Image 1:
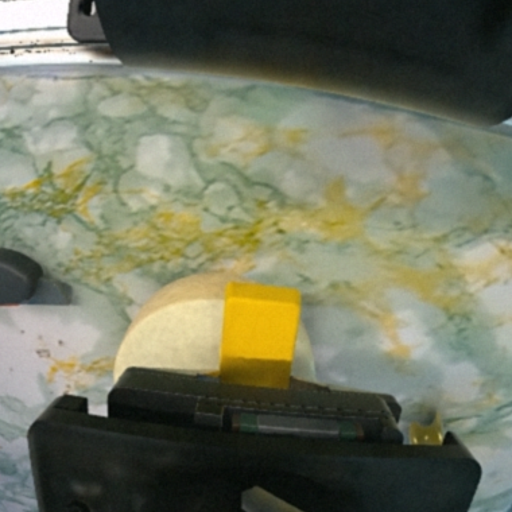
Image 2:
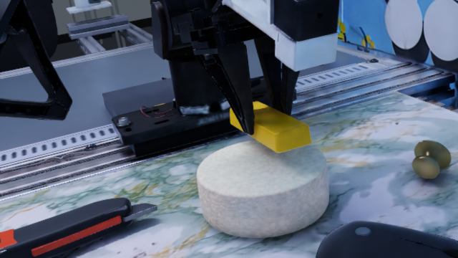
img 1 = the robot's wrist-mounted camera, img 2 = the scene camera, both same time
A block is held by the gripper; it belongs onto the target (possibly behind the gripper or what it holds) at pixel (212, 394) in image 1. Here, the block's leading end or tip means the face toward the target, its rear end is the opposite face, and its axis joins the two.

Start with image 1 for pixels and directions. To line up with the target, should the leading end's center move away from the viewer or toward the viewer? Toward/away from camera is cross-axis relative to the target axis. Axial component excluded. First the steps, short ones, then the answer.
Image 1: leading end at [252, 383], target at [212, 394]
Image 2: leading end at [267, 133], target at [260, 163]
Let g be the gap along the axis, d the offset away from image 1's camera, and s the offset to the right in image 1
s ≈ 17.5 mm
In image 1 it looks -7.6 mm out along the axis: 0.6 g + 0.8 d - 0.05 s = -7.6
In image 2 it looks 23.7 mm out along the axis: 0.9 g - 0.4 d + 0.16 s = 23.7
Solving: g = 14.6 mm, d = -19.4 mm
So: Away
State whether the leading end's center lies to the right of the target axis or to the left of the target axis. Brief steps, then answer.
Leading end at [252, 383], target at [212, 394]
Gap along the axis ≈ 14.6 mm
Pushed straight on, it lands at [252, 365]
Its miss has a component of 36.7 px to the right
Scale that way ≈ 2.1 px/mm
Offset = 36.7 / 2.1 = 17.5 mm
So: Right
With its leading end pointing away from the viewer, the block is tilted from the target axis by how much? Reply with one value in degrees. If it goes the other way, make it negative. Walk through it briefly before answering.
If it were straight, the block would be seen about 35° from end-on
It's seen about 32° from end-on
Its rear end leans 35 - 32 = 3° toward the viewer, so its leading end points away from the viewer
So: 3
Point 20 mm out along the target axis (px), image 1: [208, 420]
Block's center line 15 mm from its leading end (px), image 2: [265, 115]
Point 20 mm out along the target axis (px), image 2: [257, 139]
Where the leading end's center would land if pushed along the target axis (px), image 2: [269, 149]
